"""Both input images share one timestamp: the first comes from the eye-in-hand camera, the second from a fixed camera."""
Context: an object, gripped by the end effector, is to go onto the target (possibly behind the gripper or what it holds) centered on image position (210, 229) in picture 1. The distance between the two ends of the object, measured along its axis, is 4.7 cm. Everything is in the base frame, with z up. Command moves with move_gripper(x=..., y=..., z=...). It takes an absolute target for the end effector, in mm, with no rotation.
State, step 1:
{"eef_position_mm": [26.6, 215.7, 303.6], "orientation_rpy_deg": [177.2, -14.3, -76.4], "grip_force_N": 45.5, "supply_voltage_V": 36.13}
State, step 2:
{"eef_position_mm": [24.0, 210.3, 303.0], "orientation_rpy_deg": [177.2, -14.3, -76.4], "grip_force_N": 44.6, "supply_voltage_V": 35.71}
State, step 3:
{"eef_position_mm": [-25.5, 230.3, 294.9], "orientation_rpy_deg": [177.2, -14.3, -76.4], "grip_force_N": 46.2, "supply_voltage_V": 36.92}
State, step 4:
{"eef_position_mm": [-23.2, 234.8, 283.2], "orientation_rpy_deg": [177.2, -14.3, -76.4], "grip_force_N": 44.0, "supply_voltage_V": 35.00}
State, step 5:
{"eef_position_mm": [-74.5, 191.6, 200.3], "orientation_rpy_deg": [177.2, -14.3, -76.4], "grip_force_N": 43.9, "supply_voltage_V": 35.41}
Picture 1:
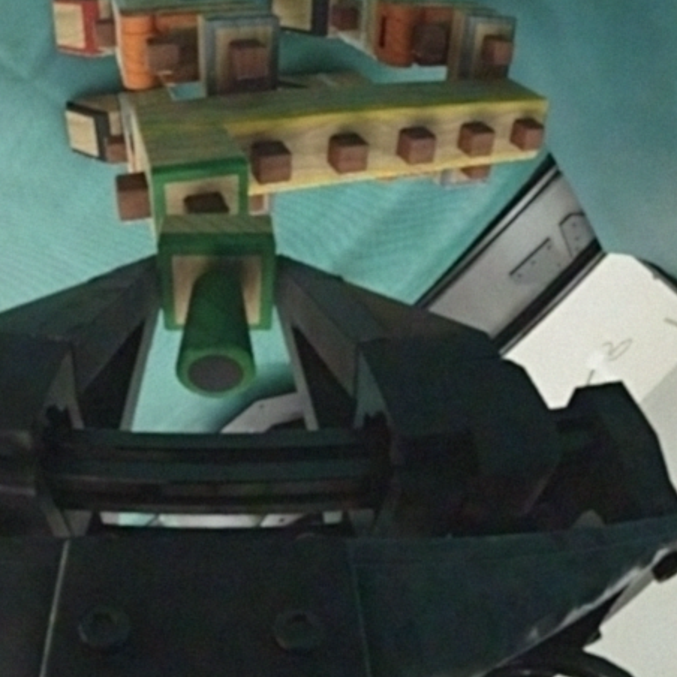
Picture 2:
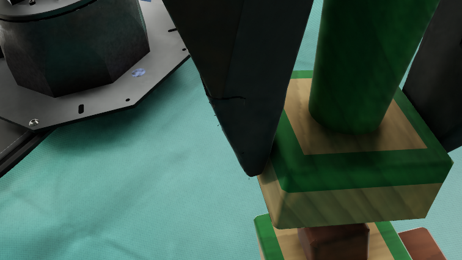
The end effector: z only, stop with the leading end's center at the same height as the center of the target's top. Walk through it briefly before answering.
Now at [-74.5, 191.6, 200.3]
Move by [0.0, 0.0, -10.2]
x: -74.5 + 0.0 = -74.5
y: 191.6 + 0.0 = 191.6
z: 200.3 - 10.2 = 190.1
So: move_gripper(x=-74.5, y=191.6, z=190.1)
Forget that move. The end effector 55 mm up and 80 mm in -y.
move_gripper(x=-74.5, y=111.6, z=255.3)
